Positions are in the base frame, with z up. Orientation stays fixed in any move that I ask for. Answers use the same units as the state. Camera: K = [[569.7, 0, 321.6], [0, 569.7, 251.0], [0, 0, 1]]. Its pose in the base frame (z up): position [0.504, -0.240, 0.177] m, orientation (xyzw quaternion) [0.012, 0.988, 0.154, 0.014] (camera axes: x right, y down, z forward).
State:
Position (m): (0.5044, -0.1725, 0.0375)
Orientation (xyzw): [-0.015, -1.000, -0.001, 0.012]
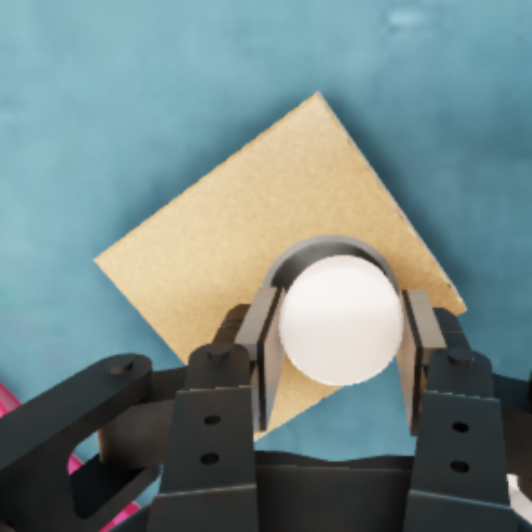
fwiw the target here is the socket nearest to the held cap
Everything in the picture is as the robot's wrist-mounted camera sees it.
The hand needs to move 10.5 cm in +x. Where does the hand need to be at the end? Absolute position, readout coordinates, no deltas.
(0.6094, -0.1725, 0.0375)
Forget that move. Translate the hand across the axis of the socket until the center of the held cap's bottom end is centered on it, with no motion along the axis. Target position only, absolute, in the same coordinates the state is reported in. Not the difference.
(0.5077, -0.1729, 0.0375)
